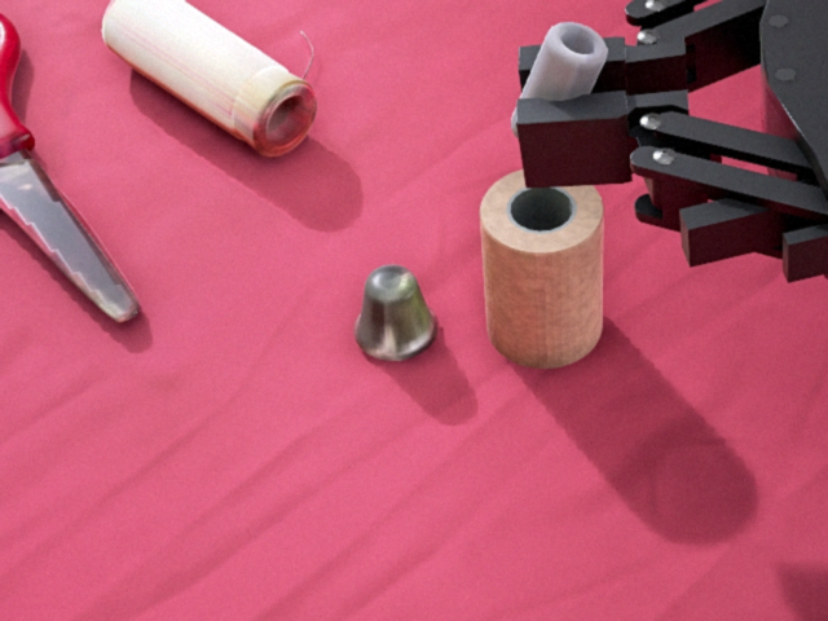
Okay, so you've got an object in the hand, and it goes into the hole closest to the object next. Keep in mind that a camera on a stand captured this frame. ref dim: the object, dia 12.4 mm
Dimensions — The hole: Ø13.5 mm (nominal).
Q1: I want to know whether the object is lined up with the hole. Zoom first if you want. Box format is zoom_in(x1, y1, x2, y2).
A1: zoom_in(360, 0, 730, 370)
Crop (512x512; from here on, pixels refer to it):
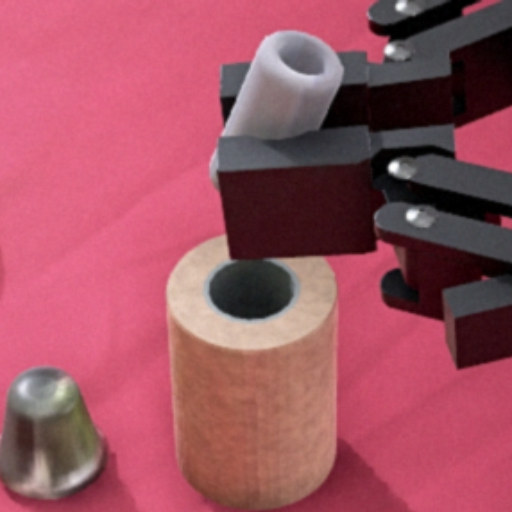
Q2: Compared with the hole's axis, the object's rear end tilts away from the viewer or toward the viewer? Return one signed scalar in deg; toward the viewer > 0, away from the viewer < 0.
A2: 0
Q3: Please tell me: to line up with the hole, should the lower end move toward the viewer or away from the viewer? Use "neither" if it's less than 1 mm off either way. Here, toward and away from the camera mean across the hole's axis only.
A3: away
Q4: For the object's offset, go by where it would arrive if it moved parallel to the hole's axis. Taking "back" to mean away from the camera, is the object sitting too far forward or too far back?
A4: too far forward
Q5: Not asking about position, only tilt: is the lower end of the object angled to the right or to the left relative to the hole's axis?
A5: left
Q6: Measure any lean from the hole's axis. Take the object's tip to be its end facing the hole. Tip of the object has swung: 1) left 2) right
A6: 1
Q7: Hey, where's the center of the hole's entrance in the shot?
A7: (251, 288)
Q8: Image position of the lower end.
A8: (247, 183)
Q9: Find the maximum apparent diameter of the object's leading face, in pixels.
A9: 83
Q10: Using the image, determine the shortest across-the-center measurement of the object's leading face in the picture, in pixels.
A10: 54
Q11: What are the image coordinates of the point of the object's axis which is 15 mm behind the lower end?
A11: (280, 108)
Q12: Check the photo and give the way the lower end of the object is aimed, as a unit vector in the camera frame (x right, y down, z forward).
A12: [-0.26, 0.63, 0.73]
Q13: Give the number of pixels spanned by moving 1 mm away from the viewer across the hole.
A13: 4.5
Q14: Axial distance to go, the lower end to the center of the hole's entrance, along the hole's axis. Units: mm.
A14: 24 mm
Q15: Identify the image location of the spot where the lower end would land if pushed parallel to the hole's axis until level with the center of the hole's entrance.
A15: (250, 300)
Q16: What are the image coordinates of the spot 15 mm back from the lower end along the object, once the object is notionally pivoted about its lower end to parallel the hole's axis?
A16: (245, 104)
